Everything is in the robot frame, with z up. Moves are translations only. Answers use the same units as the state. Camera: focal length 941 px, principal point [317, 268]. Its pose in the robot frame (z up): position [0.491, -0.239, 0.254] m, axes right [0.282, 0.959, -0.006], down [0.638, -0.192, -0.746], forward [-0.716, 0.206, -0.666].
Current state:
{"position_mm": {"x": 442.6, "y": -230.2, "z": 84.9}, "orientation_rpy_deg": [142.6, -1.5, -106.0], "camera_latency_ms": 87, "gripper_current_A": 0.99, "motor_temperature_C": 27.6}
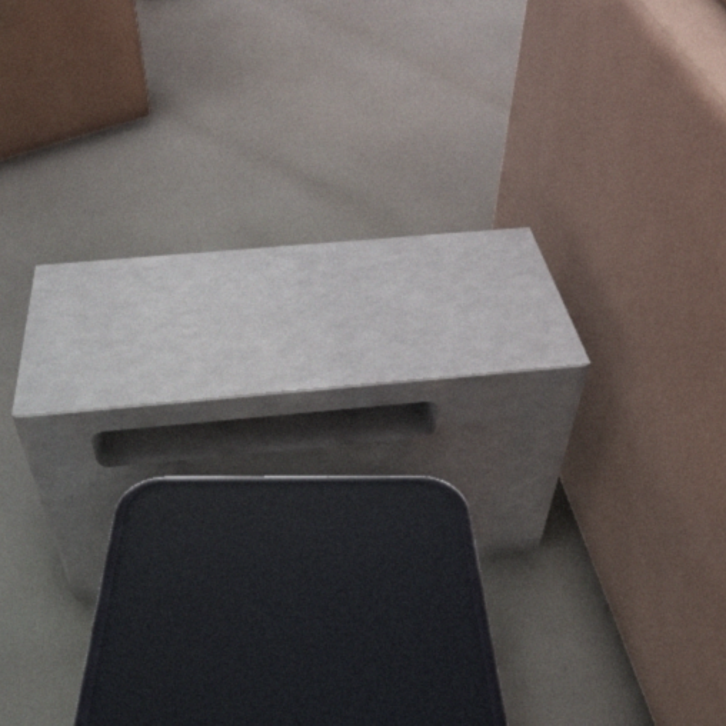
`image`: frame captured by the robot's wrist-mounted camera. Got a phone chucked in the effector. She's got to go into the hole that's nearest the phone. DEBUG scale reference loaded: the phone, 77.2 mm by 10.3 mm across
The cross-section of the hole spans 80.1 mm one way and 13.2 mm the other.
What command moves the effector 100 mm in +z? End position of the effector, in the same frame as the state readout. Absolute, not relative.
{"x": 442.6, "y": -230.2, "z": 184.9}

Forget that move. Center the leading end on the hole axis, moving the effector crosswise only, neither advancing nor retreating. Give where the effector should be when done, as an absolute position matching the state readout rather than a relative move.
{"x": 441.8, "y": -234.6, "z": 89.0}
